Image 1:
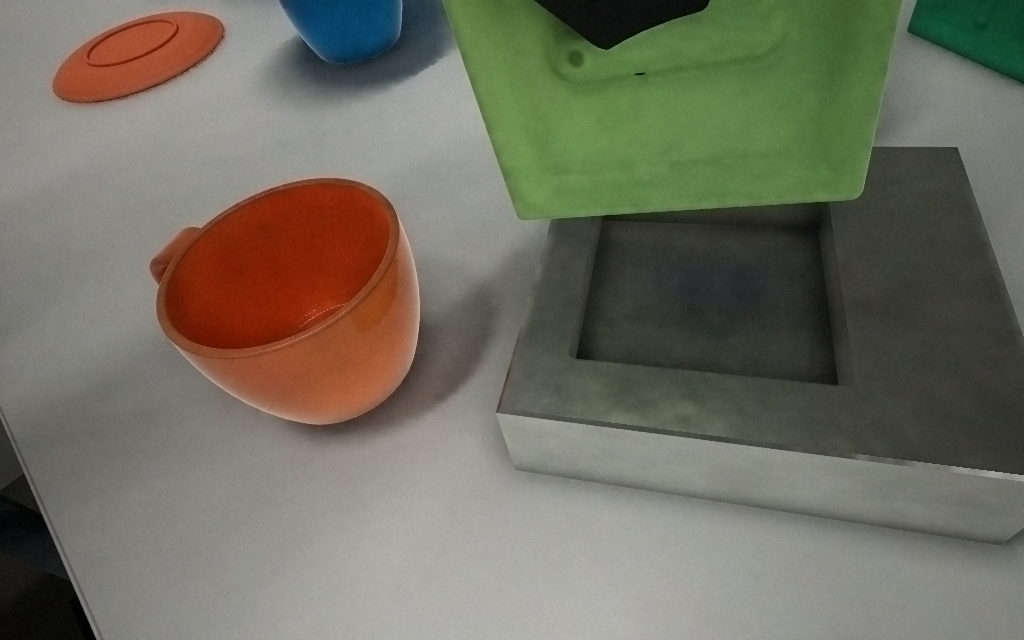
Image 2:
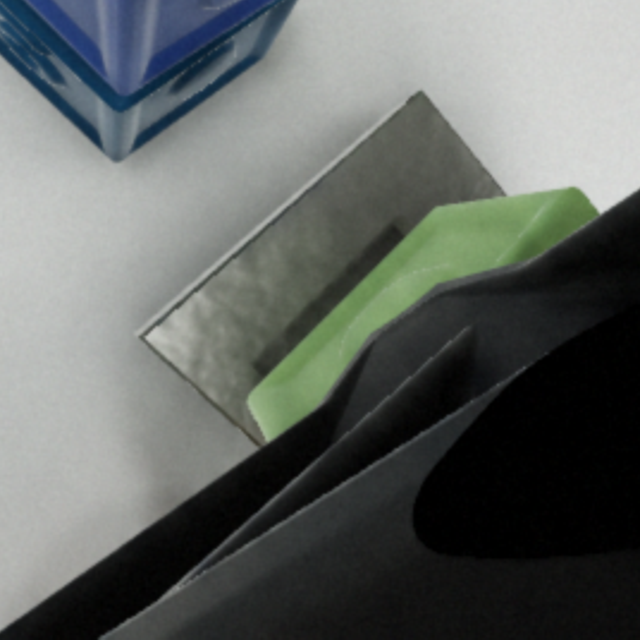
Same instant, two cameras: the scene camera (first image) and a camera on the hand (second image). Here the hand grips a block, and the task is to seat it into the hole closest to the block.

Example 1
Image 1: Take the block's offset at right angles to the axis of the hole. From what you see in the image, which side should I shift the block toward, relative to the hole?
The right
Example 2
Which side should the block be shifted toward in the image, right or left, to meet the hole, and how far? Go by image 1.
Right, 8.3 mm
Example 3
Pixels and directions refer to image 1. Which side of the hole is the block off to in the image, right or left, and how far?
Left, 8.3 mm
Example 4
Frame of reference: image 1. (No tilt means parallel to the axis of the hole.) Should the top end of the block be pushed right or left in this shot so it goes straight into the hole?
Right.
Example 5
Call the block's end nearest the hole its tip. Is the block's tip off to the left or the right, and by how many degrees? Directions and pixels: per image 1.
The right, 6.7°
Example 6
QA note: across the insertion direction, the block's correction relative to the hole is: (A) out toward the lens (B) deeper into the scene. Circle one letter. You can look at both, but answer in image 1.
A
